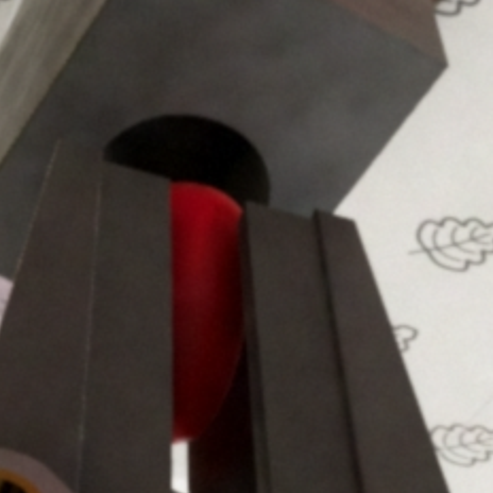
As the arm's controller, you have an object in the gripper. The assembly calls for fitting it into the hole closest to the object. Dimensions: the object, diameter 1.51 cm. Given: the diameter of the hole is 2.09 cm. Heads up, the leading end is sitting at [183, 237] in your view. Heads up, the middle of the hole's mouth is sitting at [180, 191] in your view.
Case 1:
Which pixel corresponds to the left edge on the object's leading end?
[114, 236]
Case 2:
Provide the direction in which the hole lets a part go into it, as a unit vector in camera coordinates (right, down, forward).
[-0.04, -0.52, 0.85]
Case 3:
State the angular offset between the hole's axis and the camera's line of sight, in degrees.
33°
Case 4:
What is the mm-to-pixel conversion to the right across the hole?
8.7
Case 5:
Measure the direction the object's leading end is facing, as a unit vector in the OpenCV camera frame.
[-0.02, -0.52, 0.85]
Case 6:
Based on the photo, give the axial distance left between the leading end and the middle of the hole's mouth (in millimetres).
10.0 mm
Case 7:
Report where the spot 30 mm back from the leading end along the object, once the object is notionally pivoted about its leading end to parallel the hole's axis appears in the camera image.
[182, 420]
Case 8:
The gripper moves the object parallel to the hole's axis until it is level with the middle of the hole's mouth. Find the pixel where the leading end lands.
[183, 187]
